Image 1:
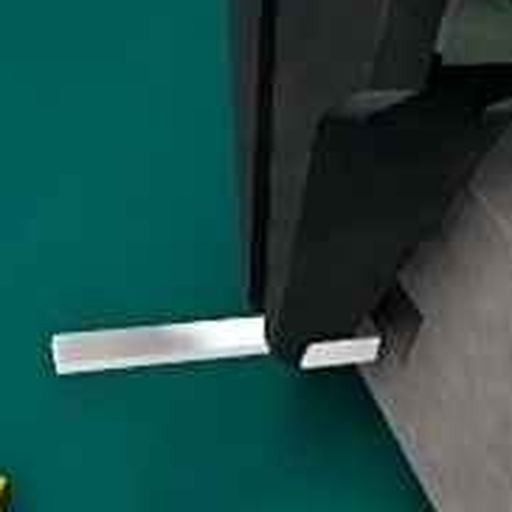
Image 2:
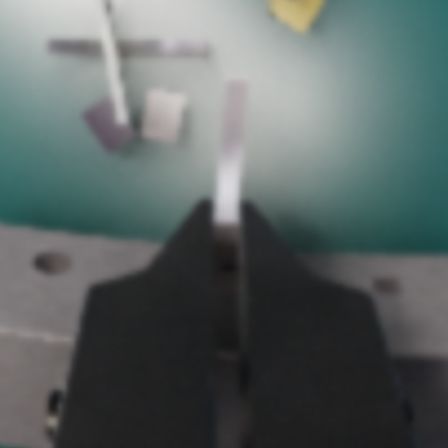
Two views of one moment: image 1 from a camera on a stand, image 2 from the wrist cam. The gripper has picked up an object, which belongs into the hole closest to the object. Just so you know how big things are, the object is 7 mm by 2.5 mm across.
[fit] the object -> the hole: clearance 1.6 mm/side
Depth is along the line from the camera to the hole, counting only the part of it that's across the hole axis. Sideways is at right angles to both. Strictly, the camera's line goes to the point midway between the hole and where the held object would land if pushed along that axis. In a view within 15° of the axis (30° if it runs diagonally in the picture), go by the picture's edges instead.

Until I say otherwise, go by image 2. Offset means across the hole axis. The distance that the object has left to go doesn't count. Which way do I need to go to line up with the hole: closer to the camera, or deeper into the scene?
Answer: Closer to the camera.
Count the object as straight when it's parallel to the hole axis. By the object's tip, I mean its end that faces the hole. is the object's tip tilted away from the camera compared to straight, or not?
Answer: no
